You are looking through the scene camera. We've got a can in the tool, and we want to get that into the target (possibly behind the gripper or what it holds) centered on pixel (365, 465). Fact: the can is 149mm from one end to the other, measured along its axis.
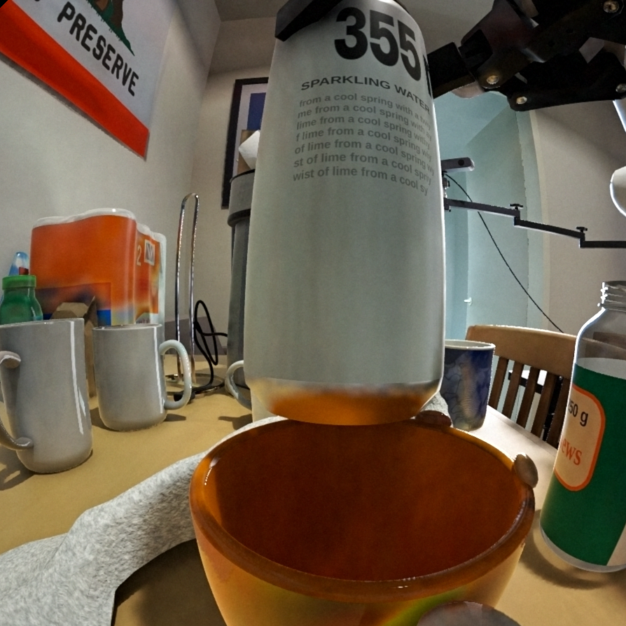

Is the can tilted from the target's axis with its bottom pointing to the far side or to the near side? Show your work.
Bottom at (342, 407)
50 mm back along its center line: (346, 241)
If it were straight, that would be at (346, 237)
The difference has a component of 3.4 px to the far side
At about 0.66 px/mm, that's 3.4 / 0.66 = 5.2 mm
Its tail end leans asin(5.2 / 50) = 6° that way, so its bottom points to the near side
=> near side

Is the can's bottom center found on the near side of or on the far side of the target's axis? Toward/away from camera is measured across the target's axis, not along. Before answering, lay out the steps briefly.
Bottom at (342, 407), target at (365, 465)
Gap along the axis ≈ 9.2 mm
Pushed straight in, it lands at (341, 436)
Its miss has a component of 28.4 px to the far side
Scale that way ≈ 1.49 px/mm
Offset = 28.4 / 1.49 = 19.1 mm
=> far side

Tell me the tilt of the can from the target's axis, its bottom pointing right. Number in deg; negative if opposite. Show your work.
Bottom at (342, 407)
50 mm back along its center line: (346, 241)
If it were straight, that would be at (346, 237)
The difference has a component of 0.0 px left
At about 3.42 px/mm, that's 0.0 / 3.42 = 0.0 mm
Its tail end leans asin(0.0 / 50) = 0° that way
=> 0

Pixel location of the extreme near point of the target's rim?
(368, 581)

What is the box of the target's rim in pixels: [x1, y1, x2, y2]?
[204, 415, 520, 578]

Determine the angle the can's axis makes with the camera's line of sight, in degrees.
78

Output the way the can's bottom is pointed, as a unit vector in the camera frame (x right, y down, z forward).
[-0.03, 1.00, 0.06]

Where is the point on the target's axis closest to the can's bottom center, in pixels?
(367, 432)
